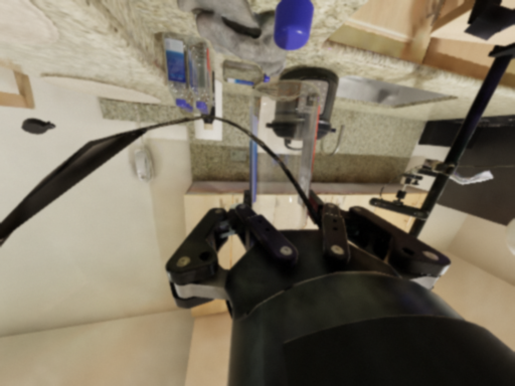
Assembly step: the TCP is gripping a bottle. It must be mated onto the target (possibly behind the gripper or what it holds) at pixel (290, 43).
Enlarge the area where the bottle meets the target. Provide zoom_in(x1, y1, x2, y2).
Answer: zoom_in(230, 0, 440, 210)
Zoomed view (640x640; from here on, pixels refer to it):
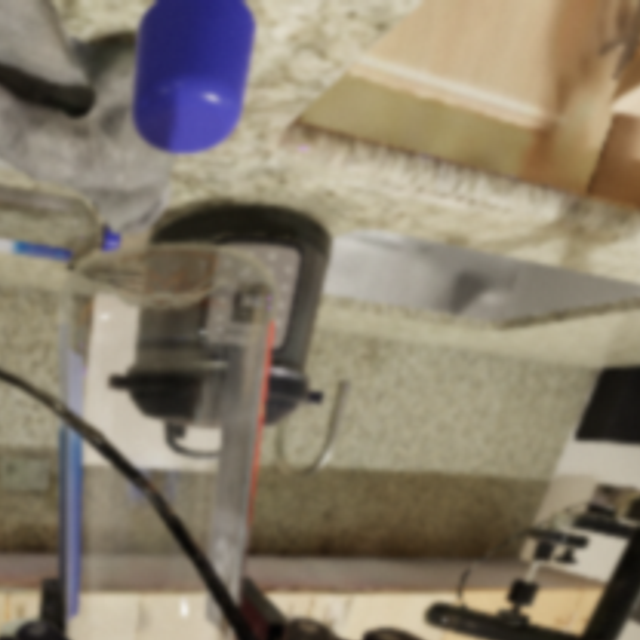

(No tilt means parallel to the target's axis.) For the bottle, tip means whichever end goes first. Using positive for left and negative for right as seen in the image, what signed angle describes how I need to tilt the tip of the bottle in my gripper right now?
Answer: -4°

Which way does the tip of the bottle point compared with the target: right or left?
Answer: Left

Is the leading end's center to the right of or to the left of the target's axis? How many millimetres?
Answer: left, 1.1 mm

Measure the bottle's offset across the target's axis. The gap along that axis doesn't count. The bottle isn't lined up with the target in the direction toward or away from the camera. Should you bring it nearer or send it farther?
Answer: Farther

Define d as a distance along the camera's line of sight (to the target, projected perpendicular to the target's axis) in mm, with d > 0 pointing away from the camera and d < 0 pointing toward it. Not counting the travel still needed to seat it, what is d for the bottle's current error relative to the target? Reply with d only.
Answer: -4.1

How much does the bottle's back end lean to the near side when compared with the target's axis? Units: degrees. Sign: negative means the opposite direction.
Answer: 3
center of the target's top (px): (183, 131)
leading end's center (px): (163, 275)
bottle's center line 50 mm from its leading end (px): (153, 447)
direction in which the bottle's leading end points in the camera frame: [0.01, -0.96, -0.28]
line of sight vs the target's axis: 65 deg

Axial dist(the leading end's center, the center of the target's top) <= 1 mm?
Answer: no
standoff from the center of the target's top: 36.2 mm
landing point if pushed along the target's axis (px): (181, 122)
